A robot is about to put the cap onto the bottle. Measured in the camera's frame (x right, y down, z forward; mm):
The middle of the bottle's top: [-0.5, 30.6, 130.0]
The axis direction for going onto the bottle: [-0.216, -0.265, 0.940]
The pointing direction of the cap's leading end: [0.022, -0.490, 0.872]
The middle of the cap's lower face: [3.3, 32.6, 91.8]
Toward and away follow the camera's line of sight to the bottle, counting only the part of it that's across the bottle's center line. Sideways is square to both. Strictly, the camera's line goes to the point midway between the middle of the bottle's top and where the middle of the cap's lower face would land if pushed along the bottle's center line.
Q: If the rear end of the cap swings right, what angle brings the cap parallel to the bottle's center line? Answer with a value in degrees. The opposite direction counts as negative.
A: 17.4
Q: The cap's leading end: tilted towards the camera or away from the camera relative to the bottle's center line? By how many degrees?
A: towards, 8.4 degrees
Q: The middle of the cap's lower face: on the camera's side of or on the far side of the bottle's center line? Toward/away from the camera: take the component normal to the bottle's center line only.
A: camera's side
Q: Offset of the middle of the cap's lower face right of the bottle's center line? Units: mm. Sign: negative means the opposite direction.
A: -1.1
